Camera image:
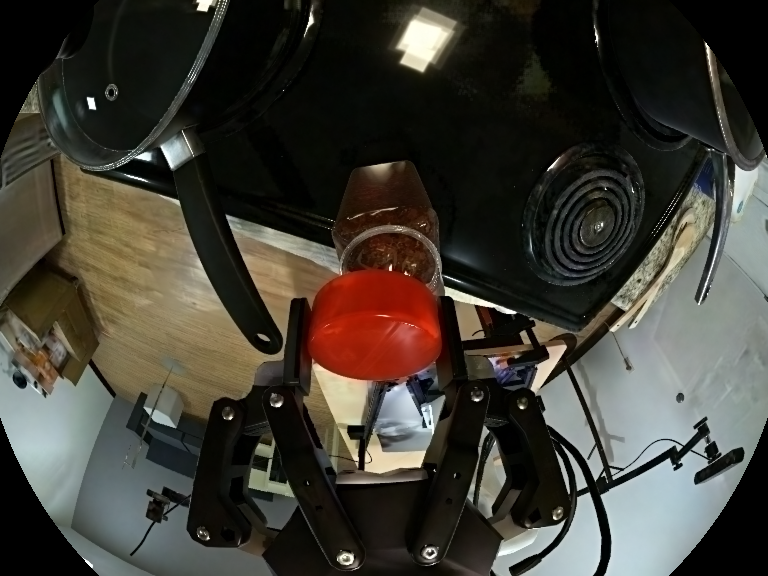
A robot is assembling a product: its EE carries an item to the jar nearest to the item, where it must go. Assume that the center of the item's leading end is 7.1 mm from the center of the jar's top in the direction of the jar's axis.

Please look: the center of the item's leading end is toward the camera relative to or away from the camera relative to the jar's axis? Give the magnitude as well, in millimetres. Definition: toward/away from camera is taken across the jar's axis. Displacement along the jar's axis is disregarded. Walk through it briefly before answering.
Leading end at (374,313), jar at (391,299)
Gap along the axis ≈ 7.1 mm
Pushed straight on, it lands at (374,302)
Its miss has a component of 2.7 px away from the camera
Scale that way ≈ 1.58 px/mm
Offset = 2.7 / 1.58 = 1.7 mm
Answer: 1.7 mm away
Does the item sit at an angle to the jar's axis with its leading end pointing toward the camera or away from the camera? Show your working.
If it were straight, the item would be seen about 45° from end-on
It's seen about 53° from end-on
Its tail end leans 53 - 45 = 8° away from the camera, so its leading end points toward the camera
Answer: Toward
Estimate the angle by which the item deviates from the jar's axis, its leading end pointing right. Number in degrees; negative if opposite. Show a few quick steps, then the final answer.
Leading end at (374,313)
20 mm back along its center line: (374,352)
If it were straight, that would be at (373,348)
The difference has a component of 0.2 px right
At about 2.46 px/mm, that's 0.2 / 2.46 = 0.1 mm
Its tail end leans asin(0.1 / 20) = 0° that way
Answer: 0
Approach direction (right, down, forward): [-0.01, -0.64, 0.77]
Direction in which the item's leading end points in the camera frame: [-0.02, -0.74, 0.67]
